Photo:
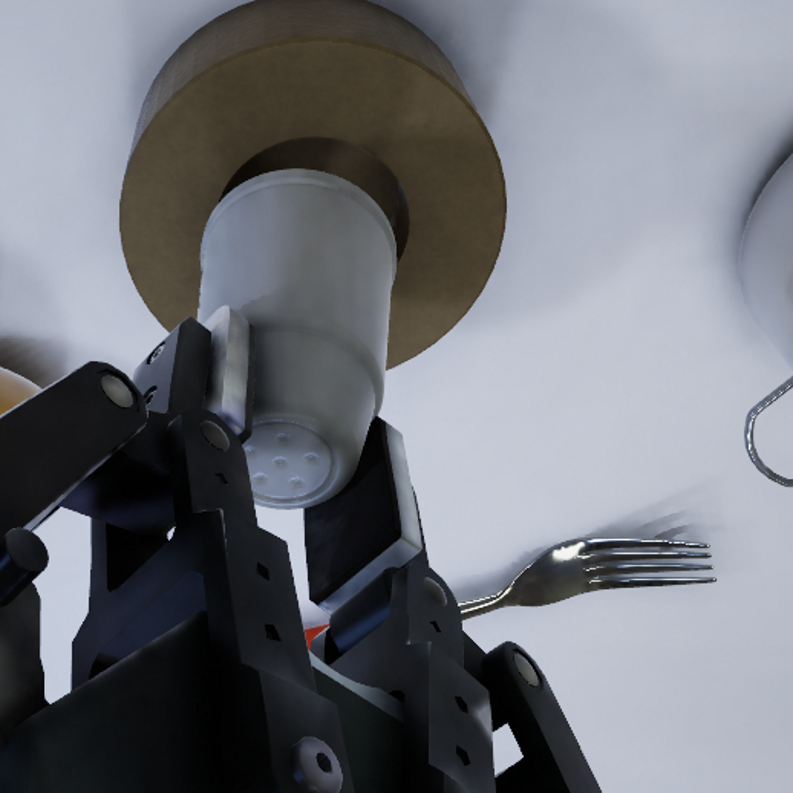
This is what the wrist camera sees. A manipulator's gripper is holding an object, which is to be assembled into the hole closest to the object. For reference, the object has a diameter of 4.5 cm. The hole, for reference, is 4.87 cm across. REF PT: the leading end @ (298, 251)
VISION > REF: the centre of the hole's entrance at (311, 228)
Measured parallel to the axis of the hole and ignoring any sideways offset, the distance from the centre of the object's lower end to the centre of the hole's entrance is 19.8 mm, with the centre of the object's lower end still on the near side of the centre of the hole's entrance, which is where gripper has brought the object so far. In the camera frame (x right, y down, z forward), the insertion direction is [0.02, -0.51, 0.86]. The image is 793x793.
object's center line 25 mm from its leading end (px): (292, 314)
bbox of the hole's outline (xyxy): [214, 136, 409, 312]
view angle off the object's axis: 33°
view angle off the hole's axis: 26°
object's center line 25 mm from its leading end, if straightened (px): (303, 306)
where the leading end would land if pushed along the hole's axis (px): (294, 215)
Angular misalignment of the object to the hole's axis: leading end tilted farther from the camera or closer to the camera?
closer
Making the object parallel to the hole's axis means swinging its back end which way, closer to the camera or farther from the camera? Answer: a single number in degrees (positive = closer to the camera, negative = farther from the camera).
4
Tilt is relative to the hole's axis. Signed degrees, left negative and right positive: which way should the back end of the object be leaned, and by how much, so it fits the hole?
+6°
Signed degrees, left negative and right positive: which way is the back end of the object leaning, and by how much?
-6°
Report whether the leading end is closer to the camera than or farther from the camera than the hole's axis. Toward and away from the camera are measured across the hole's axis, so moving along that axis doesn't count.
closer
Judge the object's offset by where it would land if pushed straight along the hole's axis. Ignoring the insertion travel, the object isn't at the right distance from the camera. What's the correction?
Move it farther from the camera.
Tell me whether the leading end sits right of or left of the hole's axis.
left
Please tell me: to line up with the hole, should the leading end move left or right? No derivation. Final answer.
right
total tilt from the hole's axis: 7°
